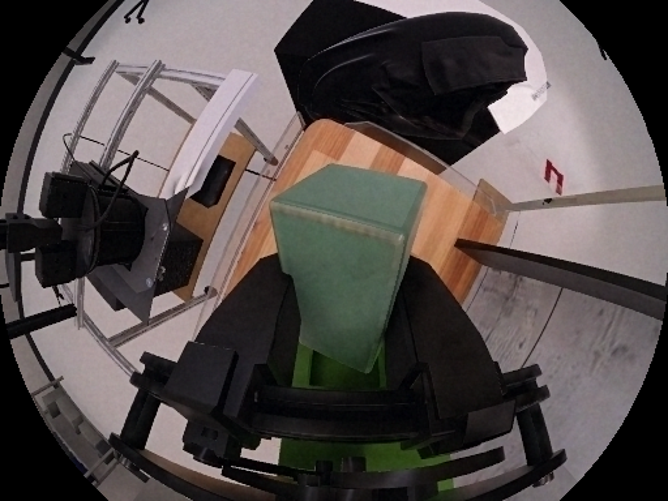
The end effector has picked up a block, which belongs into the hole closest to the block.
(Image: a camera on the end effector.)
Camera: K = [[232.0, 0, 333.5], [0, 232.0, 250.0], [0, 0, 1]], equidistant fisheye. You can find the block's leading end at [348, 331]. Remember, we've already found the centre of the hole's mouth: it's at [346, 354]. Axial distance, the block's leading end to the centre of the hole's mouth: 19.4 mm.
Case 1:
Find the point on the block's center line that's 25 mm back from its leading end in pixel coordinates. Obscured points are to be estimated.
[351, 292]

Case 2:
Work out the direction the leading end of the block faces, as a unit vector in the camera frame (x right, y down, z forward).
[0.01, 0.78, 0.63]

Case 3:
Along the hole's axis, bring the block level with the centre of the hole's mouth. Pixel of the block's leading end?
[346, 354]

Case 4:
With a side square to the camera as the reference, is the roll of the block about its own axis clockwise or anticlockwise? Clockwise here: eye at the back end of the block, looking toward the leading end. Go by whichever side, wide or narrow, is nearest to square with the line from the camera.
Clockwise

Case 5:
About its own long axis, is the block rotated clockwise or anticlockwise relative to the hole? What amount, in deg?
25° clockwise

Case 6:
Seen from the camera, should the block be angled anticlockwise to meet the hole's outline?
Yes

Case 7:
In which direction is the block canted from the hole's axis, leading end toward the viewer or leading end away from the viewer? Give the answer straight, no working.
Away

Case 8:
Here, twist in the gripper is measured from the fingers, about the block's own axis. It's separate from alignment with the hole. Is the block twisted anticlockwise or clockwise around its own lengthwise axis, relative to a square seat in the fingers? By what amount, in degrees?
25° clockwise

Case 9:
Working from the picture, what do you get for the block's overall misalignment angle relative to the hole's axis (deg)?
3
